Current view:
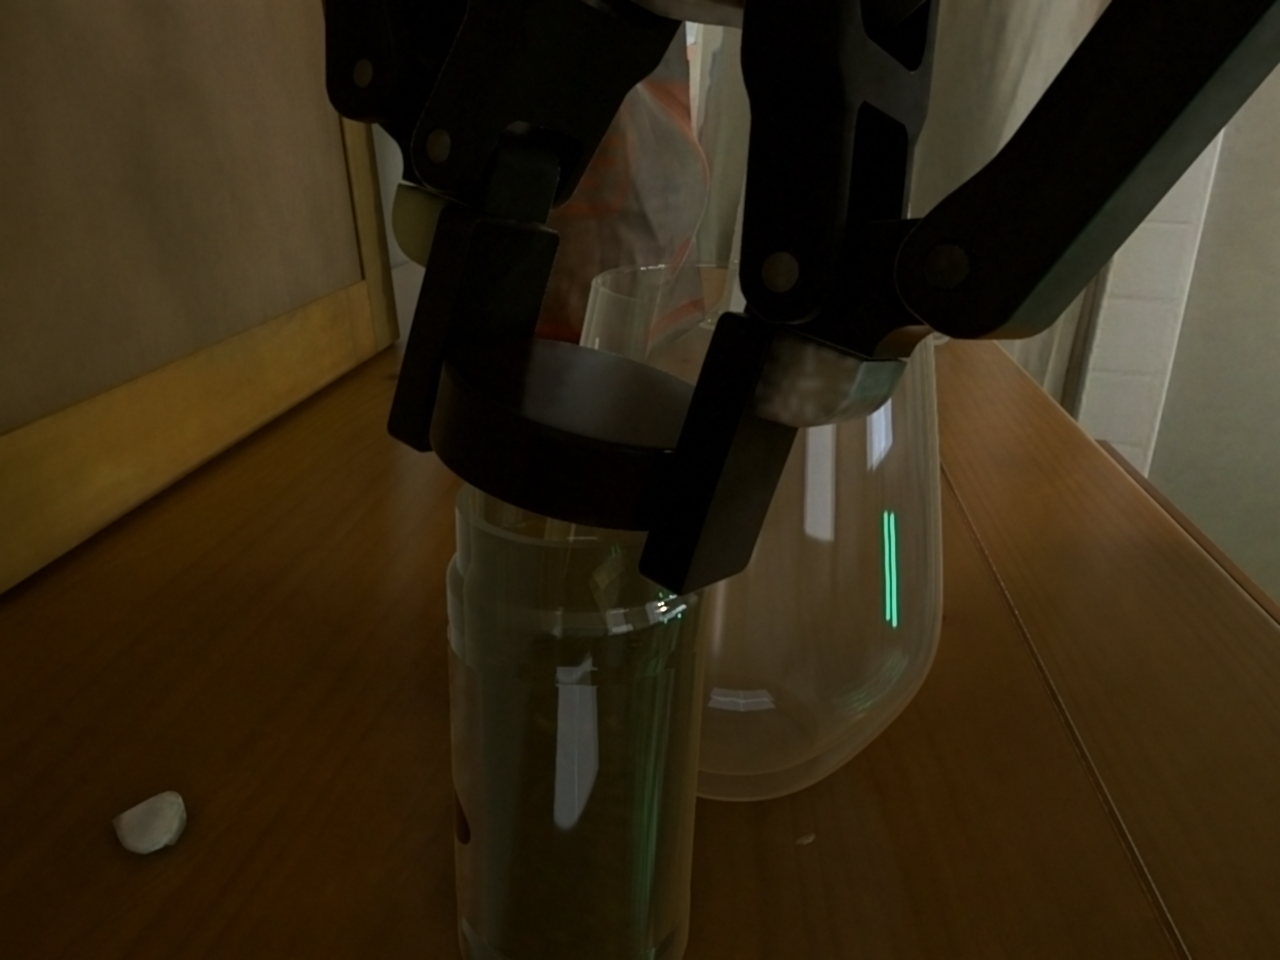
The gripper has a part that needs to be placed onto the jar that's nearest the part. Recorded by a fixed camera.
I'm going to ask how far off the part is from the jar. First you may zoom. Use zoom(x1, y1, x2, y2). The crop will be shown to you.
zoom(210, 230, 770, 790)
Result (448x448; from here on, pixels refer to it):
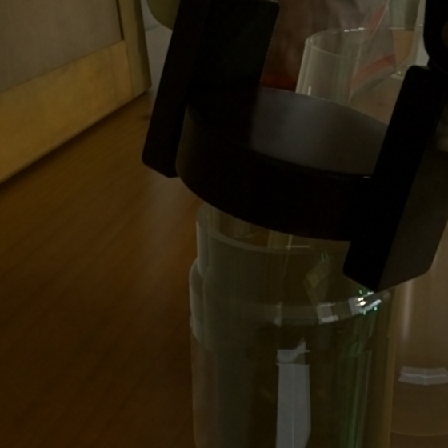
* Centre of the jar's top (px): (297,214)
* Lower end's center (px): (293,185)
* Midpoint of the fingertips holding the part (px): (279,228)
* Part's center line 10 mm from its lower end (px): (305,136)
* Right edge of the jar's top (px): (396,215)
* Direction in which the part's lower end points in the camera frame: [-0.25, 0.90, 0.37]
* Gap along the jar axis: 6.6 mm
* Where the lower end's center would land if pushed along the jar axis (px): (292,218)

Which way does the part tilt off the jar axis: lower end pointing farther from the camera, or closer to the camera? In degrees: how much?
Farther, 3°

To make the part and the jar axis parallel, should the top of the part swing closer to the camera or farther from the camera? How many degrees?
Farther, 3°

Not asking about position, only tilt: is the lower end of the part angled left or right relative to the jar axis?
Left

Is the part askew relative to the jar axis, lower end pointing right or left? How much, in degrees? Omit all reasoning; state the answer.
Left, 12°

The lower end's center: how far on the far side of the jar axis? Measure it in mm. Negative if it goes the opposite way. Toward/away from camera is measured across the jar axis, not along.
-2.2

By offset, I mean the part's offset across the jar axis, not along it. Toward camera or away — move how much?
2.2 mm away from the camera.

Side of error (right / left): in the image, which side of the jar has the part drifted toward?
Left
